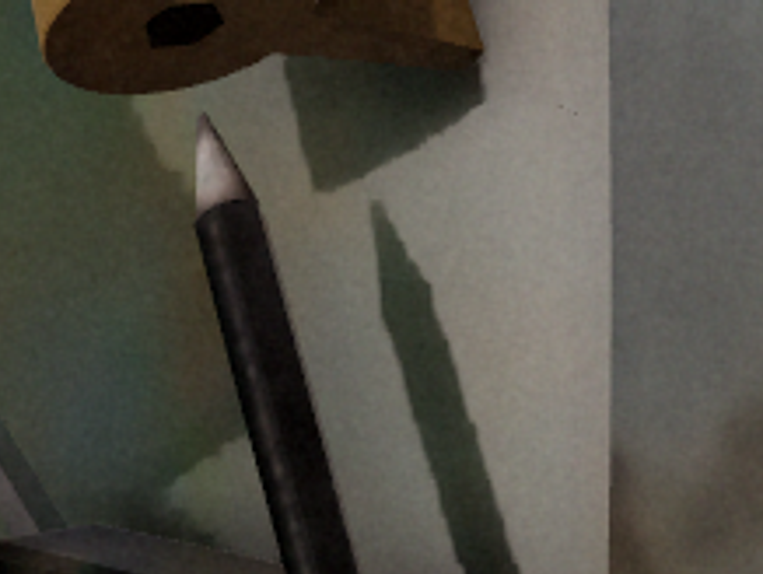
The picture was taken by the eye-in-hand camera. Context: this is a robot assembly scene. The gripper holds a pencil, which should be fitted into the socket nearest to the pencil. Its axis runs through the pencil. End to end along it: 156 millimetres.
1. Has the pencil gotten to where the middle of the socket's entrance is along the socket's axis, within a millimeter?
no
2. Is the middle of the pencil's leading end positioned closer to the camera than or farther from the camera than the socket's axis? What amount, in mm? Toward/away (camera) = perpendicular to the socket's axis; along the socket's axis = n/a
9 mm farther
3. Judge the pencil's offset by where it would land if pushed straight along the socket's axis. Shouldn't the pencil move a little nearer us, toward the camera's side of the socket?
Yes
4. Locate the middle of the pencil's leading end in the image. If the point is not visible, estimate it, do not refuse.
(202, 115)
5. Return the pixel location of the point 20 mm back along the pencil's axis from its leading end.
(245, 281)
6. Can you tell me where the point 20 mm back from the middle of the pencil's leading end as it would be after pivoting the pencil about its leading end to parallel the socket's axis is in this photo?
(243, 286)
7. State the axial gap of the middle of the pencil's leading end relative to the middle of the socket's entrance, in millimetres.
6
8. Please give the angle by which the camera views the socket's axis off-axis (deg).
58
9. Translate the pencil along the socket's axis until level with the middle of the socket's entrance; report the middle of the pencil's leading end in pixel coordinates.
(191, 69)
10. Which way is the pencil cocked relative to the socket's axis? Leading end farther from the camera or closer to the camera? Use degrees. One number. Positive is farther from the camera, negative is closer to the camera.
4
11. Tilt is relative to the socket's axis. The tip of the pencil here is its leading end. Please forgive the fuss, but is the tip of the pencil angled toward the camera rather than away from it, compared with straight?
No
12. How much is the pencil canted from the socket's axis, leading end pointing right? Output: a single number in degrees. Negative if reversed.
-1
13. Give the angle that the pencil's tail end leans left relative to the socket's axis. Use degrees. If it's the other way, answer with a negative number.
-1
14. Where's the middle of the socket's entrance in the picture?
(181, 25)
